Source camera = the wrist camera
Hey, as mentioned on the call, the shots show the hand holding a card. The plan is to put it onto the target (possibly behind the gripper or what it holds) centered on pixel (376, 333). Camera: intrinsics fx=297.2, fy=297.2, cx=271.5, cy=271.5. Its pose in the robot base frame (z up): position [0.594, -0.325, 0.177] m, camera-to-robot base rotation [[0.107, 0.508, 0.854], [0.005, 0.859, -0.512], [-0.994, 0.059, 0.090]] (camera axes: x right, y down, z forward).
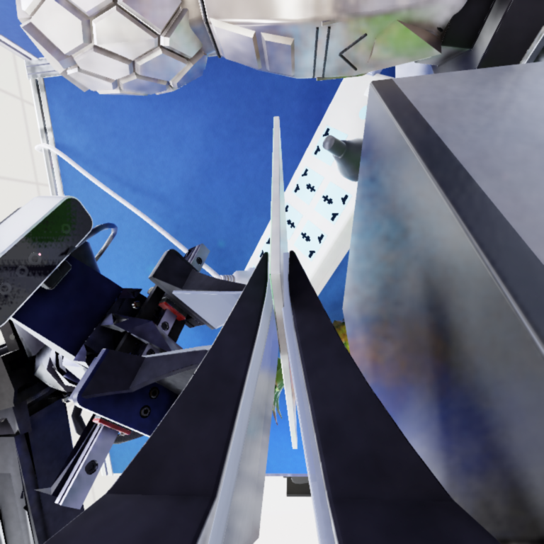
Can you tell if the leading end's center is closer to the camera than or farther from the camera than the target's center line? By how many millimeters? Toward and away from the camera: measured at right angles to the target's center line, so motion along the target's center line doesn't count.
Farther, 5.2 mm
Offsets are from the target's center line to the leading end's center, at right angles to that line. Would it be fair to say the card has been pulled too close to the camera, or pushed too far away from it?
pushed
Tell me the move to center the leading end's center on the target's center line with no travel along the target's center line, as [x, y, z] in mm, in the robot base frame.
[2.8, 20.1, 0.0]
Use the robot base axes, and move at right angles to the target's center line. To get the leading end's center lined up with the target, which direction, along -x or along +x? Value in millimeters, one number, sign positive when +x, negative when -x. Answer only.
+2.8
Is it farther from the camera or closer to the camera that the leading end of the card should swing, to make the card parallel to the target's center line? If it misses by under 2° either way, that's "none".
none
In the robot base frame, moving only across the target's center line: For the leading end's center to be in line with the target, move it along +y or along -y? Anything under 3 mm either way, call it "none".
+y
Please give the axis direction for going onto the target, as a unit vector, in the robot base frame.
[0.00, 0.00, -1.00]
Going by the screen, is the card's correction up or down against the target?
The correction is down on the screen.
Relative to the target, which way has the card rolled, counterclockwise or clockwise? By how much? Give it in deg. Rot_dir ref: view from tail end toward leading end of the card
Counterclockwise, 3.5°
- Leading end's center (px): (288, 292)
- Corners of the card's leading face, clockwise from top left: (279, 115), (291, 297), (297, 449), (280, 273)
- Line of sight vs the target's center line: 76.8°
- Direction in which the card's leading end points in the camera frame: [1.00, -0.05, -0.07]
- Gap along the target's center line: 35.8 mm
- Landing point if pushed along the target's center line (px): (369, 287)
